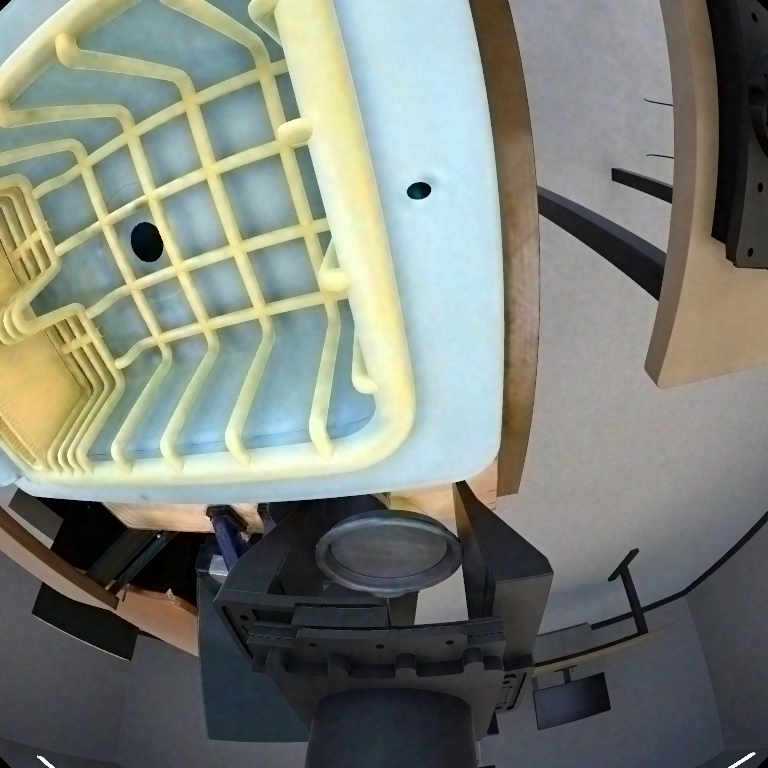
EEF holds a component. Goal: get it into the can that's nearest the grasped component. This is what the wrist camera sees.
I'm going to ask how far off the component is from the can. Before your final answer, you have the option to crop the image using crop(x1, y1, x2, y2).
crop(200, 290, 630, 720)
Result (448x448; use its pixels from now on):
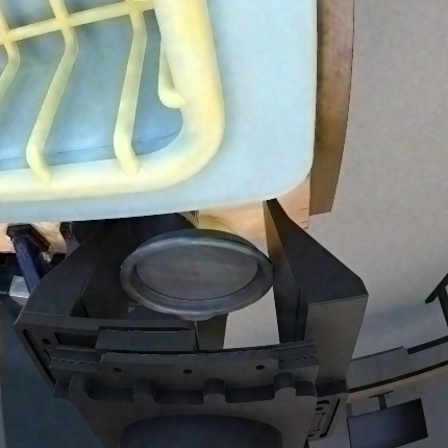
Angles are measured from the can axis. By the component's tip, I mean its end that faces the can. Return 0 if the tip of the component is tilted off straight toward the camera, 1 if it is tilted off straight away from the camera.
1
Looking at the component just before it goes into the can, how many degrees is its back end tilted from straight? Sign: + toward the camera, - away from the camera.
+7°
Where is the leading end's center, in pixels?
(197, 268)
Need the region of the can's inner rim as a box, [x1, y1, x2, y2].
[72, 203, 196, 265]
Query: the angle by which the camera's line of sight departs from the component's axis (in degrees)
57
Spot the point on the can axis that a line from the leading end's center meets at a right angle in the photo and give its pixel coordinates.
(130, 274)
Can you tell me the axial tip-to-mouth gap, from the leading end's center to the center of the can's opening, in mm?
20
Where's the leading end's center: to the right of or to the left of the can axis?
Right
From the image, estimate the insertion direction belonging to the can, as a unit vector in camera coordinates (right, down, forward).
[-0.01, -0.63, 0.78]
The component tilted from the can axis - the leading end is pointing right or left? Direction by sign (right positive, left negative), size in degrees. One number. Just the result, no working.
1
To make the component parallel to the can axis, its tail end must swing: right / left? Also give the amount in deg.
1 degree right
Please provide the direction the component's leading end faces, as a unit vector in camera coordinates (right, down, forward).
[0.00, -0.52, 0.85]
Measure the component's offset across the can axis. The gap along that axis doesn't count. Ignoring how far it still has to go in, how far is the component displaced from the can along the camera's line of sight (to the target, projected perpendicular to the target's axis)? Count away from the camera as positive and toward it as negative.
-10 mm
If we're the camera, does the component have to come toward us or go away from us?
away from us
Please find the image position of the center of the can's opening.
(134, 238)
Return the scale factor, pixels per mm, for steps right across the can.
2.0
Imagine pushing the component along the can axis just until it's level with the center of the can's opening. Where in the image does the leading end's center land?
(196, 230)
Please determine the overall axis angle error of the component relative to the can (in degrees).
7
